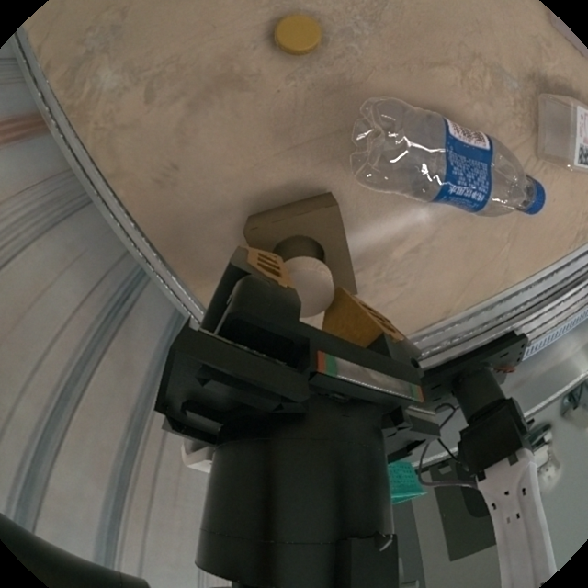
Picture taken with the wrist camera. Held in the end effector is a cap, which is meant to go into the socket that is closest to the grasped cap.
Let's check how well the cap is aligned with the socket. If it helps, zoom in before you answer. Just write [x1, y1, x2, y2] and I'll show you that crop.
[260, 210, 370, 320]
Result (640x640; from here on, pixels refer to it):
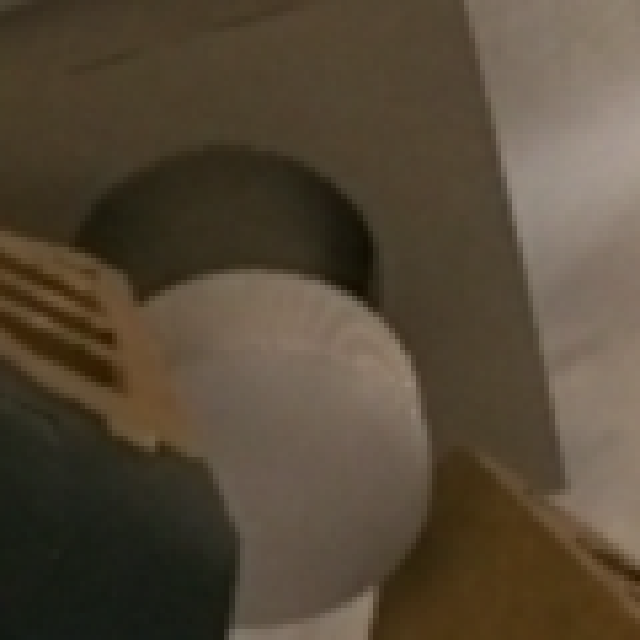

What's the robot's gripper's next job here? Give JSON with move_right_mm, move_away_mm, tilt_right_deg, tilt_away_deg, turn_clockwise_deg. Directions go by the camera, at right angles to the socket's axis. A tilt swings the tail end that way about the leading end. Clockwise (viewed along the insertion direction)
{"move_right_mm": -1.5, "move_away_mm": -4.5, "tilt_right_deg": 1, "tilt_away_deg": 0, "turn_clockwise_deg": 0}
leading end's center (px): (249, 421)
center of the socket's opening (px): (223, 294)
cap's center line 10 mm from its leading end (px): (253, 477)
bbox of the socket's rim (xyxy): [64, 146, 383, 427]
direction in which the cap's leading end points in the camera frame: [-0.01, -0.59, 0.81]
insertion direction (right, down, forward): [-0.03, -0.60, 0.80]
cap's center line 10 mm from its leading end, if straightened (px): (254, 478)
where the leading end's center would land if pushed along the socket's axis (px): (239, 326)
